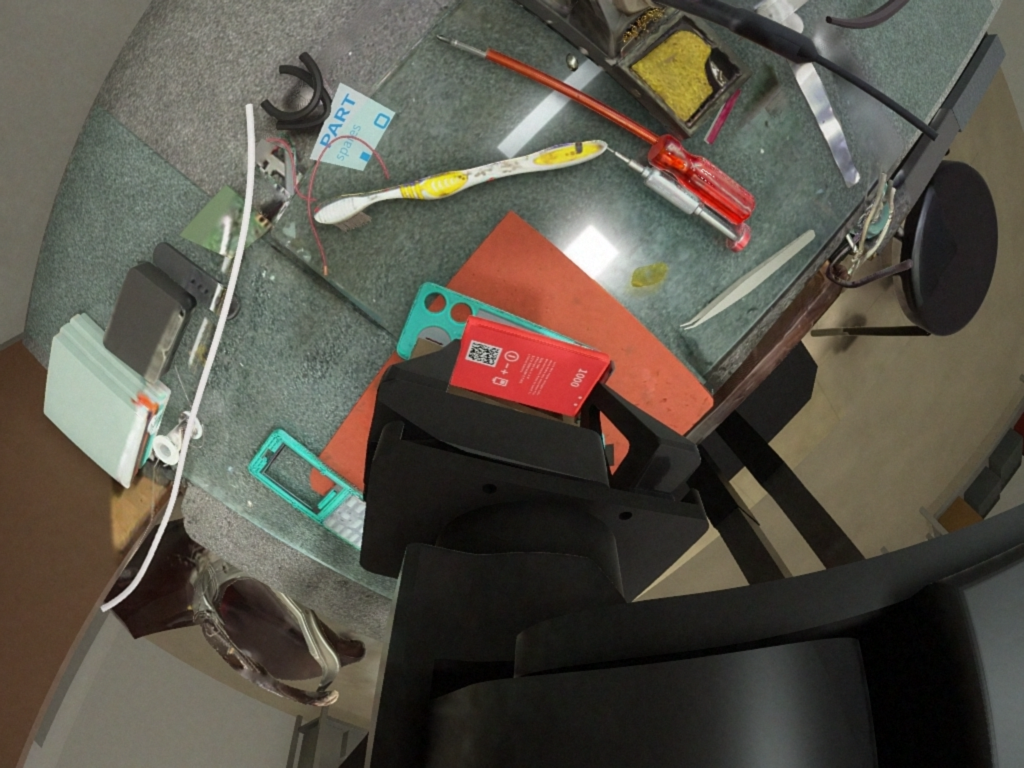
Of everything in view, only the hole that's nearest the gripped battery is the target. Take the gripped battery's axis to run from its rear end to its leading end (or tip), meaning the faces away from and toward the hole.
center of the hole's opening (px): (503, 391)
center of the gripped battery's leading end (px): (514, 400)
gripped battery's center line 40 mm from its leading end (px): (542, 343)
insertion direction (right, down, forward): [-0.42, 0.70, 0.58]
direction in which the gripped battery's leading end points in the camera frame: [-0.30, 0.65, 0.70]
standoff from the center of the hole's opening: 4.4 mm
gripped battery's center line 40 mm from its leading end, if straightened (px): (551, 339)
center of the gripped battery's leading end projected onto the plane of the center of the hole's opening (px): (511, 406)

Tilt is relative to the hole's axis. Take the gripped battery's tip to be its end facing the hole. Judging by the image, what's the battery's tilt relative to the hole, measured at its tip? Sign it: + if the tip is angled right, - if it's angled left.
4°

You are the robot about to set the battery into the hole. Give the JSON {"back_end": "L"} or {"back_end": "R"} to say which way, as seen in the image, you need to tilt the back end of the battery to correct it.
{"back_end": "R"}

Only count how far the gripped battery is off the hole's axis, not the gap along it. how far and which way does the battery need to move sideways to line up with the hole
7.5 mm left

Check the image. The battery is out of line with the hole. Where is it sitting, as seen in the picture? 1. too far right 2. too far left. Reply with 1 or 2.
1

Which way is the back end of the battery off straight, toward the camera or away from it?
Toward the camera, by 9°.

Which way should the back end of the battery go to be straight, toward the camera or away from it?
Away from the camera, by 9°.

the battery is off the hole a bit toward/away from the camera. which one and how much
toward, 7.3 mm
